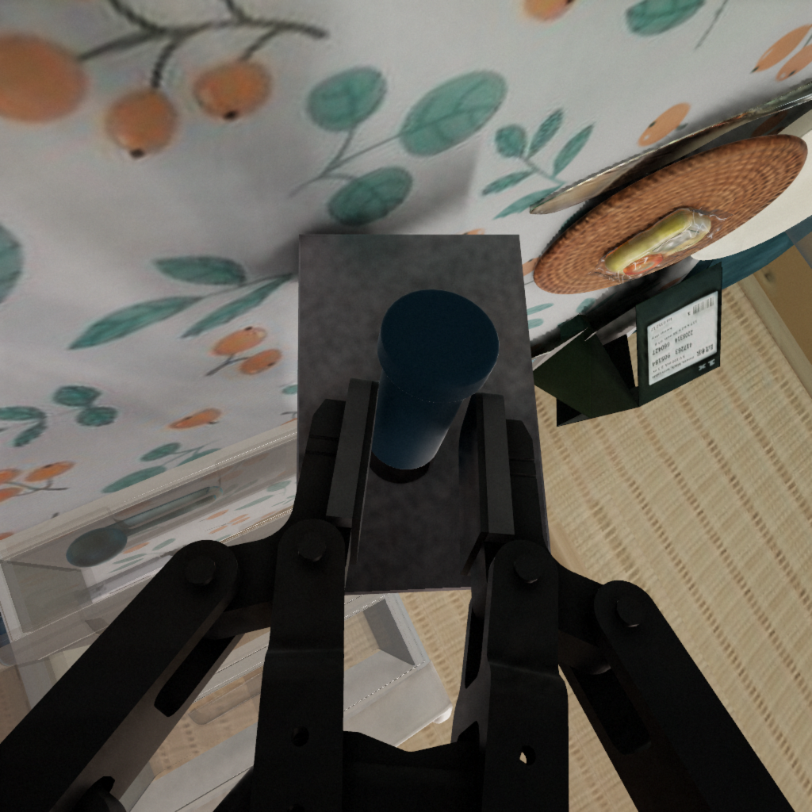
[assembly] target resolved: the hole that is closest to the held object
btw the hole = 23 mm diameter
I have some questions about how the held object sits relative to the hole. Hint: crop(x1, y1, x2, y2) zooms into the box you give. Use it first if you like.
crop(210, 300, 490, 580)
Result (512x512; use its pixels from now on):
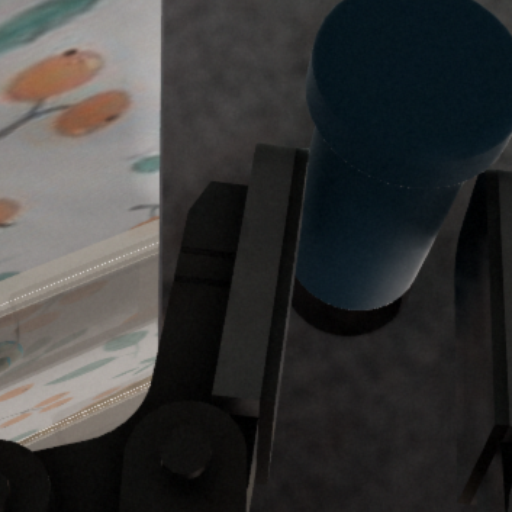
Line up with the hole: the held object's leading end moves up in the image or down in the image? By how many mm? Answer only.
0 mm
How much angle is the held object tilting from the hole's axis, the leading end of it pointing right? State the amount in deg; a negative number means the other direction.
-7
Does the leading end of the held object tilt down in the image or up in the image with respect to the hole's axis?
down
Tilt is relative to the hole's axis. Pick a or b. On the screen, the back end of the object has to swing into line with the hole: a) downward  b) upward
a
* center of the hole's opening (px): [347, 269]
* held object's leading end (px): [353, 249]
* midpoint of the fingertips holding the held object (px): [384, 240]
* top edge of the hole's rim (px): [347, 203]
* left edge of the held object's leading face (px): [285, 244]
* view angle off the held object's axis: 30 deg
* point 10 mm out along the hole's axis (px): [351, 257]
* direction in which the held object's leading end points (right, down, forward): [-0.18, 0.51, 0.84]
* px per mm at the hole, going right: 5.8
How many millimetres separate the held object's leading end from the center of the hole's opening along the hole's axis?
Hard to tell from nearly end-on: roughly 10 to 29 mm. A side view would settle it.
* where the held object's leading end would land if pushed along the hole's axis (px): [348, 267]
